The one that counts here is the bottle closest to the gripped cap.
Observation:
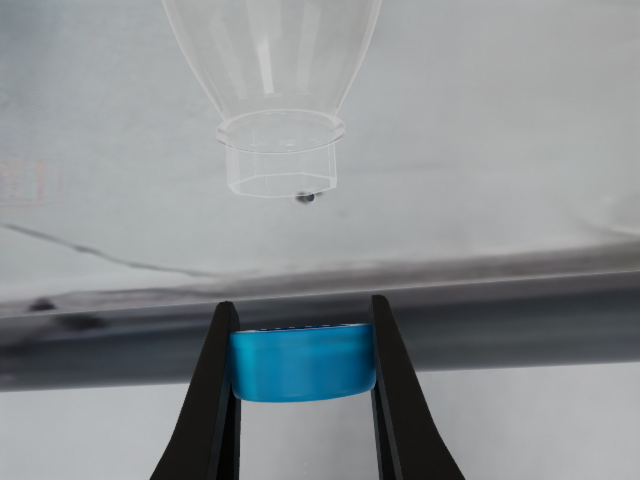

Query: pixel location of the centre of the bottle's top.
(283, 186)
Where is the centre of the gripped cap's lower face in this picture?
(301, 327)
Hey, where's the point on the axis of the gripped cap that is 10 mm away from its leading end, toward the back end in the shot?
(303, 372)
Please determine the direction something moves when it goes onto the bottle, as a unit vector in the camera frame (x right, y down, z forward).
[-0.06, -0.99, 0.12]
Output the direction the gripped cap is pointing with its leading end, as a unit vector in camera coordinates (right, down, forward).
[-0.06, -0.99, 0.13]
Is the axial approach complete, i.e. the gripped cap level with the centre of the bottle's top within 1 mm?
No
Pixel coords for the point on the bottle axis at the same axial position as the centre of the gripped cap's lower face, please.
(291, 328)
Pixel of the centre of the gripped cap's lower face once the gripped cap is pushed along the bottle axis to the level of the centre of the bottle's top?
(293, 183)
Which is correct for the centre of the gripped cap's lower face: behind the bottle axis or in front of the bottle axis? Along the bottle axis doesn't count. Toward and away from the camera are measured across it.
In front
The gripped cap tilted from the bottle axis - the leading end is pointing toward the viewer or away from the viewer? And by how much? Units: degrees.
1 degree away
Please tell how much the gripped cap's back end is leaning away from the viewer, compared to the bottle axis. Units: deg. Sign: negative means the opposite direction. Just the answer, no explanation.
-1
